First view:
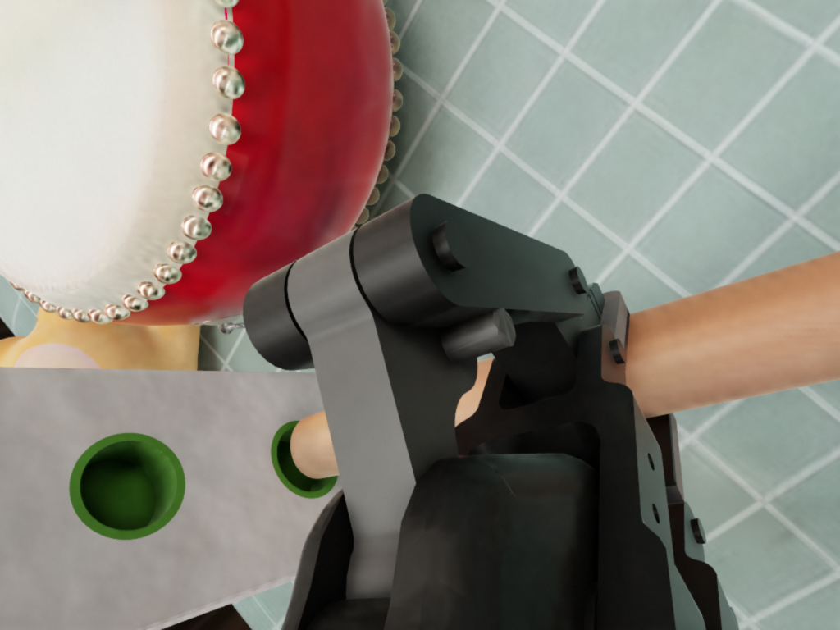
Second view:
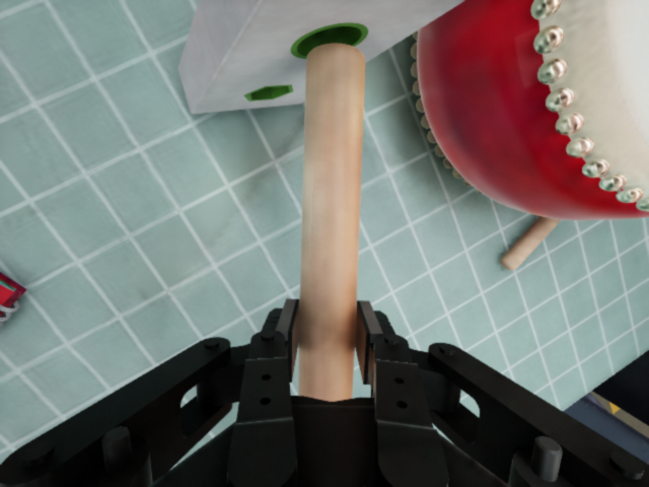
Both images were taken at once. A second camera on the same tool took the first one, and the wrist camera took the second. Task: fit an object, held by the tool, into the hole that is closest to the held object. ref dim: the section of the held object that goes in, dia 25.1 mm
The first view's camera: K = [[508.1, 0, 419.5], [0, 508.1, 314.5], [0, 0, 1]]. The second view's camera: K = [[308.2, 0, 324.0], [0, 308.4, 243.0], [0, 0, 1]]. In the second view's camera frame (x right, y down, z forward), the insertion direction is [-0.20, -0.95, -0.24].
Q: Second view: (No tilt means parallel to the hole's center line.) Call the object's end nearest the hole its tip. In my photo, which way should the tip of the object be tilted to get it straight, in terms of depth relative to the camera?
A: Toward the camera
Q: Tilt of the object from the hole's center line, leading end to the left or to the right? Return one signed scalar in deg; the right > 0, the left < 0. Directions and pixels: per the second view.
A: 13
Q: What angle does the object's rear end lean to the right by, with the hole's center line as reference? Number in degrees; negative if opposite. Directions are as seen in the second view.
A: -13
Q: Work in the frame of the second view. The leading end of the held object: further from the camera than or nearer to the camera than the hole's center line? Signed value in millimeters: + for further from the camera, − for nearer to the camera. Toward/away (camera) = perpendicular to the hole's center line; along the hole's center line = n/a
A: 1.7
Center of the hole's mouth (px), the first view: [306, 458]
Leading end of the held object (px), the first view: [311, 447]
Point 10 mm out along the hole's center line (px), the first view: [321, 448]
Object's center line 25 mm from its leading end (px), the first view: [356, 436]
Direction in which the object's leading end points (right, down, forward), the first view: [-0.80, 0.31, 0.51]
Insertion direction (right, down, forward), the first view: [-0.70, 0.52, 0.49]
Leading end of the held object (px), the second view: [336, 53]
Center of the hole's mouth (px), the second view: [329, 42]
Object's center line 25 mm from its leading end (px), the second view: [334, 116]
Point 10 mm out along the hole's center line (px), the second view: [333, 69]
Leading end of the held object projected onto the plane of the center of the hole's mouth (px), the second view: [334, 43]
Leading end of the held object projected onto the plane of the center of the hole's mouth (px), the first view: [305, 451]
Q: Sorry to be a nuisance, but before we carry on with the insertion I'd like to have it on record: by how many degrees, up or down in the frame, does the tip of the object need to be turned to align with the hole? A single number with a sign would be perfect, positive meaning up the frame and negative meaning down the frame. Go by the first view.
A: -14°
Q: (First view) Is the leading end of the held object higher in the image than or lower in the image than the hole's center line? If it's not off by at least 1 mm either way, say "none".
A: Higher
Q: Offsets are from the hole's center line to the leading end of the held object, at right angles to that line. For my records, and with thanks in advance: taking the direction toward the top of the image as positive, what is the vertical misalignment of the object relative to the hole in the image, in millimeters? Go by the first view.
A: +2.4 mm
